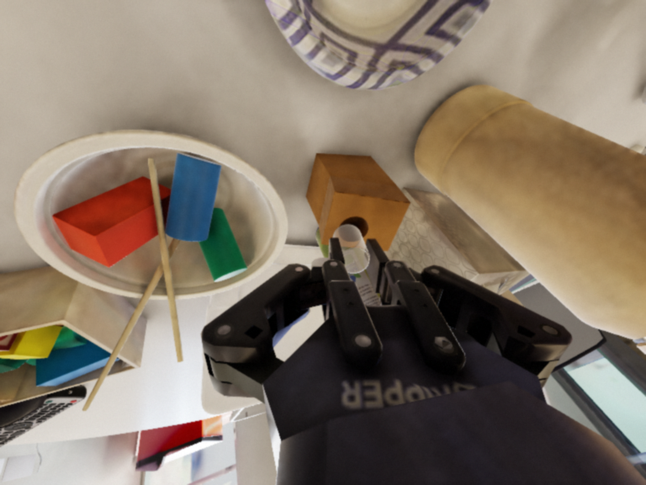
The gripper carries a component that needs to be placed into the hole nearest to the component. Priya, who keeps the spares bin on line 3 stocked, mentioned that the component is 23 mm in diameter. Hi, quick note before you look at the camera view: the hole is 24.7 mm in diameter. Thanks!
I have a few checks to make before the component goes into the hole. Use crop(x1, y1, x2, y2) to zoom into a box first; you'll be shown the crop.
crop(300, 190, 410, 300)
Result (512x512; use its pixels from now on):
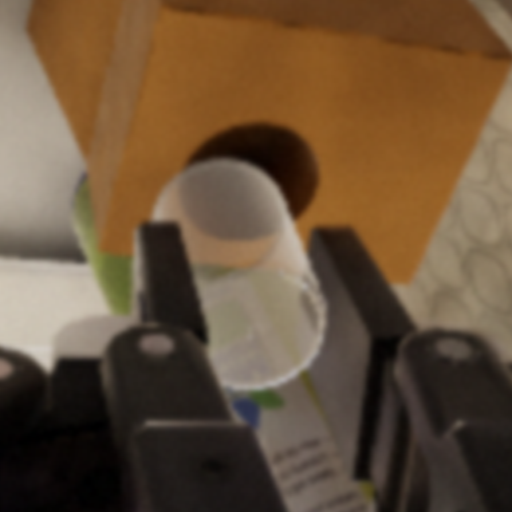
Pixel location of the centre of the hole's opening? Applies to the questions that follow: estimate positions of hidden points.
(249, 184)
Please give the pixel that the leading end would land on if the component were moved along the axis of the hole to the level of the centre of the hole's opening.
(214, 205)
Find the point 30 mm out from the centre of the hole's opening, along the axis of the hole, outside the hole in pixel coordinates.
(287, 295)
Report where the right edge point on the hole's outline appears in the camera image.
(318, 162)
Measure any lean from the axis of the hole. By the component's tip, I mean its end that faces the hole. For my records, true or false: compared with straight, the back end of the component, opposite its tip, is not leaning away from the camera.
True
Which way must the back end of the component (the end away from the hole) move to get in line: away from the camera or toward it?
Away from the camera
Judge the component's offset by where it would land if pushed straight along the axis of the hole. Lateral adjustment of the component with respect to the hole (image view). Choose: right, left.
Right
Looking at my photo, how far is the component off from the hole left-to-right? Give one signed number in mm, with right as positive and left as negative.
-6.9 mm
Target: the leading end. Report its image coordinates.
(218, 221)
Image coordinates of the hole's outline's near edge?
(231, 127)
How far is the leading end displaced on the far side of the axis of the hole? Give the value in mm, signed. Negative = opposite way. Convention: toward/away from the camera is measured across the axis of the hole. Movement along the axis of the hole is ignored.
1.9
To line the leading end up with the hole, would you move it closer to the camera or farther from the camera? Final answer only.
Closer
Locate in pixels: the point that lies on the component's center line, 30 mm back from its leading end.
(246, 306)
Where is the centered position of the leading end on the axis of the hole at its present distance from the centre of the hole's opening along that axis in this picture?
(254, 200)
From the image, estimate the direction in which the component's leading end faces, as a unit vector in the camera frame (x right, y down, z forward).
[-0.05, -0.44, 0.90]
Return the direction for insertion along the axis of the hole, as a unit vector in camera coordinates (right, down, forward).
[-0.09, -0.60, 0.79]
